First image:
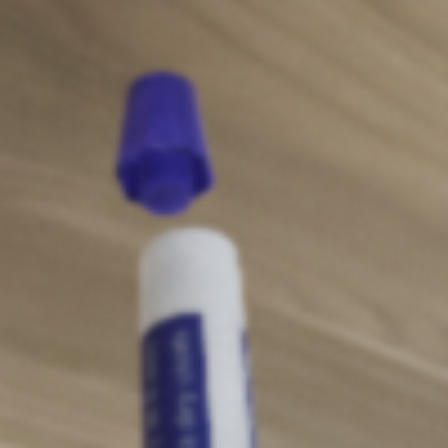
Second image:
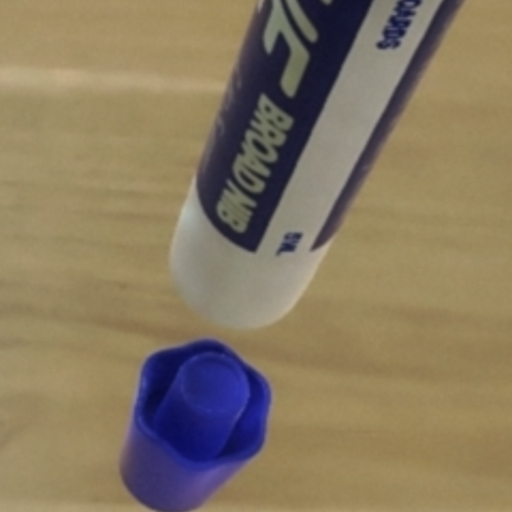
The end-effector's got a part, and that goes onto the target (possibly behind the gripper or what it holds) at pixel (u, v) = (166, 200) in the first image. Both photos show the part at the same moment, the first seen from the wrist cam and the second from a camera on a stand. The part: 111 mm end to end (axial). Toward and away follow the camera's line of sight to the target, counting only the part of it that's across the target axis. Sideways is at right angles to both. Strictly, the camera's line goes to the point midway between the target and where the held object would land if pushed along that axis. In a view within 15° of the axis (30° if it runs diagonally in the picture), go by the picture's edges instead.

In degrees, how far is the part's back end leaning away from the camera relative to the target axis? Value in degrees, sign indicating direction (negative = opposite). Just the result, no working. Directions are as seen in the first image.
-1
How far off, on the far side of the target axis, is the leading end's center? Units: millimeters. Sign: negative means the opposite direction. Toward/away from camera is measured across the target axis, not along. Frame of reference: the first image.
-6.2
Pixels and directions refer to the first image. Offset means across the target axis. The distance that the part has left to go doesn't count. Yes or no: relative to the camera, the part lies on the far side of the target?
No
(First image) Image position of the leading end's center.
x=188, y=257
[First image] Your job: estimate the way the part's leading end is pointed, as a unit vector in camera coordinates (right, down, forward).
[-0.10, -0.71, 0.70]
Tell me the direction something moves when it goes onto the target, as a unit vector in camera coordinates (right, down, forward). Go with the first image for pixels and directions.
[-0.11, -0.72, 0.68]
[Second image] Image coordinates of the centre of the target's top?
x=213, y=385
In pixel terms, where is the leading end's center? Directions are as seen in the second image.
x=236, y=267
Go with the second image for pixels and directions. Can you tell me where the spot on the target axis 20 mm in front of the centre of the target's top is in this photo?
x=252, y=314
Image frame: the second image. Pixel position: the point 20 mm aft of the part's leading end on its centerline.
x=278, y=176
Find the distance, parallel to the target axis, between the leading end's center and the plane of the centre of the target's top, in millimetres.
18.6 mm
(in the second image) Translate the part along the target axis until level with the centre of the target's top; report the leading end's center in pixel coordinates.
x=202, y=336
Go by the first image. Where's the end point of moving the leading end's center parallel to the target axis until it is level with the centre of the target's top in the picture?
x=183, y=178
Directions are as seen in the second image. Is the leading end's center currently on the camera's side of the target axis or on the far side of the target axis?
far side
